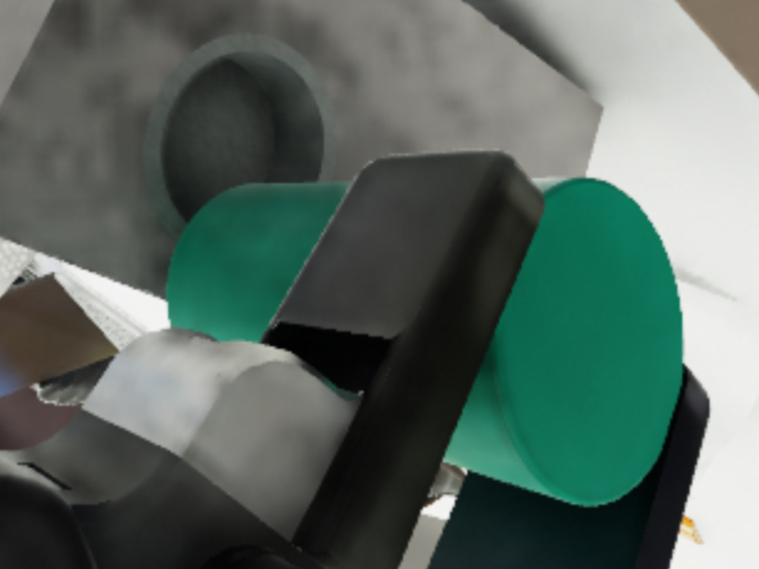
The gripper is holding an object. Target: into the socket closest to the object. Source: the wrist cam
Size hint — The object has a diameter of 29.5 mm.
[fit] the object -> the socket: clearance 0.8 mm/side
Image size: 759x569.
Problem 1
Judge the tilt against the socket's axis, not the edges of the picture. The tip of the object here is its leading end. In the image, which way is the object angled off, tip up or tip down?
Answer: Tip down

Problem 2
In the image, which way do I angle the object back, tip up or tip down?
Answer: Tip up

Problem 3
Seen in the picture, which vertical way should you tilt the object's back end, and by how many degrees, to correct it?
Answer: Down, 6°

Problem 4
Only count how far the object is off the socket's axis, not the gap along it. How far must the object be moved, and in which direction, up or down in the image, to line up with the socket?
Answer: 20 mm up
